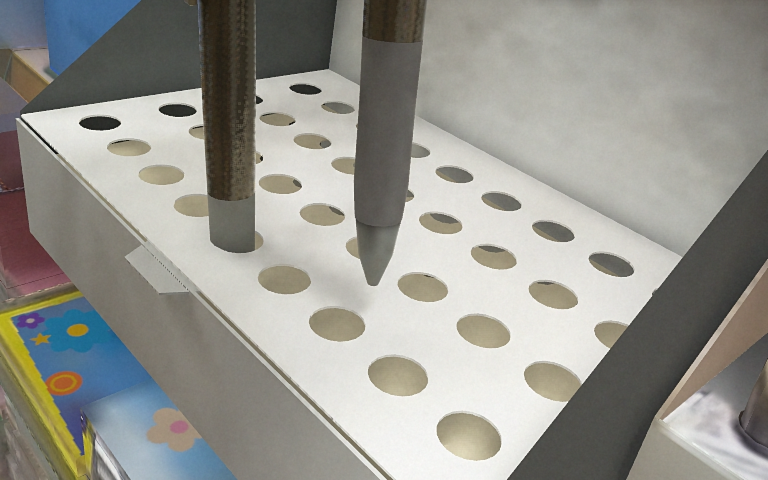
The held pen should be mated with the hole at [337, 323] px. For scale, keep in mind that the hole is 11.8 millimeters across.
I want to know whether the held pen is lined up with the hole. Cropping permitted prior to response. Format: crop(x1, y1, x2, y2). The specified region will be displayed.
crop(230, 120, 510, 400)
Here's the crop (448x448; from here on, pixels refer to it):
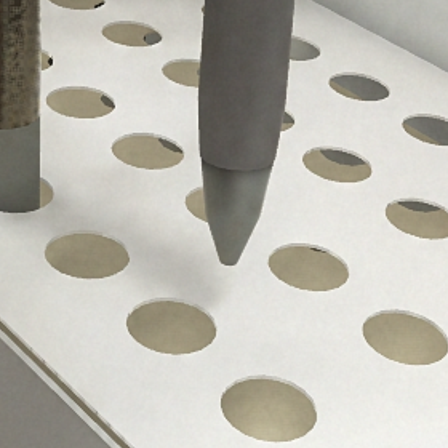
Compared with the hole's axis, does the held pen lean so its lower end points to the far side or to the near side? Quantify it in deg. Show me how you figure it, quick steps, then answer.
Lower end at x=228, y=261
20 mm back along its center line: x=240, y=117
If it were straight, that would be at x=250, y=126
The difference has a component of 8.5 px to the far side
At about 3.81 px/mm, that's 8.5 / 3.81 = 2.2 mm
Its tail end leans asin(2.2 / 20) = 6° that way, so its lower end points to the near side
Answer: near side, 6°
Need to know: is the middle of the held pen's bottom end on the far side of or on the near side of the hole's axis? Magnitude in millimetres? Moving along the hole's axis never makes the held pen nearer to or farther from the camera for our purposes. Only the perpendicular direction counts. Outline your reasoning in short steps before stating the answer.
Lower end at x=228, y=261, hole at x=171, y=325
Gap along the axis ≈ 8.8 mm
Pushed straight in, it lands at x=219, y=315
Its miss has a component of 16.9 px to the far side
Scale that way ≈ 4.63 px/mm
Offset = 16.9 / 4.63 = 3.7 mm
Answer: far side, 3.7 mm
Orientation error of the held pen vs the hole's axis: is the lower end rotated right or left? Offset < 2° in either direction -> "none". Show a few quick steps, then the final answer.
Lower end at x=228, y=261
20 mm back along its center line: x=240, y=117
If it were straight, that would be at x=250, y=126
The difference has a component of 11.4 px left
At about 8.22 px/mm, that's 11.4 / 8.22 = 1.4 mm
Its tail end leans asin(1.4 / 20) = 4° that way, so its lower end points right
Answer: right
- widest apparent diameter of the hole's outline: 91 px
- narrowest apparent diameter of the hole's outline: 56 px
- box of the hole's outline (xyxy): [126, 298, 216, 354]
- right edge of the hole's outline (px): x=217, y=332
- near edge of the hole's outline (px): x=166, y=354
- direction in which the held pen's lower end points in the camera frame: [-0.08, 0.91, 0.41]
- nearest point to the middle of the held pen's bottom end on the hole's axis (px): x=179, y=270
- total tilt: 8°
